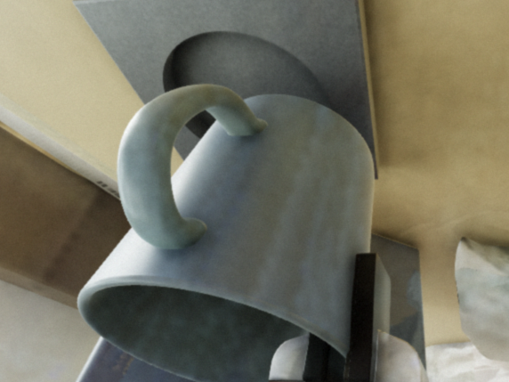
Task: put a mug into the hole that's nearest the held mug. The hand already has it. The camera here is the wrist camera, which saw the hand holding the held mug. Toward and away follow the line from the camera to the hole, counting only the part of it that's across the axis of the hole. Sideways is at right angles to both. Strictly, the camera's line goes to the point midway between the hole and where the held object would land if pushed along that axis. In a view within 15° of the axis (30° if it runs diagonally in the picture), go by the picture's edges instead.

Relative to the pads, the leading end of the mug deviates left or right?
Right
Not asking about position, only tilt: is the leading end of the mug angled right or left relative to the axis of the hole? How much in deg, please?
Right, 4 deg
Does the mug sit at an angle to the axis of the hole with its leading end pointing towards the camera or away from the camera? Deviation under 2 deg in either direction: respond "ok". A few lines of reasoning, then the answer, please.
If it were straight, the mug would be seen about 52° from end-on
It's seen about 46° from end-on
Its back end leans 52 - 46 = 6° towards the camera, so its leading end points away from the camera
=> Away
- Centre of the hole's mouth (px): (248, 108)
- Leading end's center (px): (292, 163)
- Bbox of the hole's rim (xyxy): [162, 31, 330, 163]
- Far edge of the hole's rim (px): (235, 157)
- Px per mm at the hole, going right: 2.0
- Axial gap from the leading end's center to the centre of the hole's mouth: 26.1 mm
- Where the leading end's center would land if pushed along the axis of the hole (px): (303, 125)
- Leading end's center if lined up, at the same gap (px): (232, 146)
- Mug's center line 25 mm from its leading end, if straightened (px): (280, 206)
